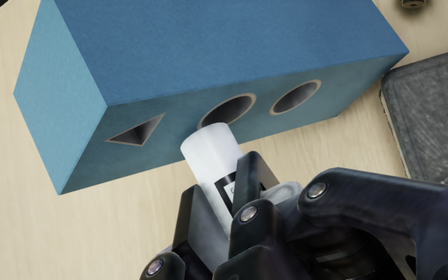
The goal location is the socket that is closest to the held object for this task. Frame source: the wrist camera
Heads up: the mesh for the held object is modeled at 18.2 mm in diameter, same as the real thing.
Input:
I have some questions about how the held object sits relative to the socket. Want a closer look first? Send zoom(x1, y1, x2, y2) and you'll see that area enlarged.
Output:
zoom(140, 60, 310, 230)
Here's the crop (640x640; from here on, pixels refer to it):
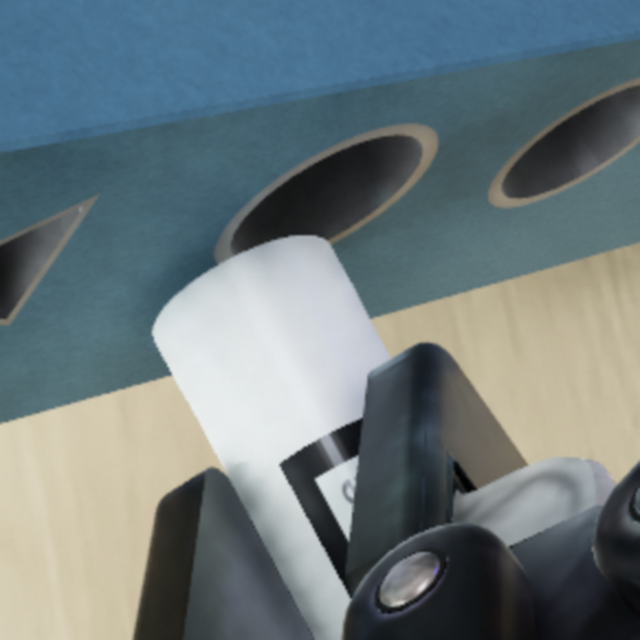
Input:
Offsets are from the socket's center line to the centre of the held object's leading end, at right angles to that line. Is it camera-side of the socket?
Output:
No.
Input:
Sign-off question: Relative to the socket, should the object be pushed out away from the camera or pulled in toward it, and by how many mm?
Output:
In toward the camera, 2.5 mm
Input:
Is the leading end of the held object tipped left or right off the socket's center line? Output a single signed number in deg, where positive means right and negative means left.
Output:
1
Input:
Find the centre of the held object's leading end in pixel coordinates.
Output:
(240, 288)
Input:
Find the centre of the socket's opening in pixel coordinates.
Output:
(327, 200)
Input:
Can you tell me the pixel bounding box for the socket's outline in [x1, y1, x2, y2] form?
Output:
[230, 135, 422, 262]
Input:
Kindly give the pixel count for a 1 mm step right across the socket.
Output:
11.1
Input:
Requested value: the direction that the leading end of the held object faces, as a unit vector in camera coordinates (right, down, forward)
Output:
[-0.46, -0.84, 0.30]
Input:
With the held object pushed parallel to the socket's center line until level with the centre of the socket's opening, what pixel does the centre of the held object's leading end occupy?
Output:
(228, 267)
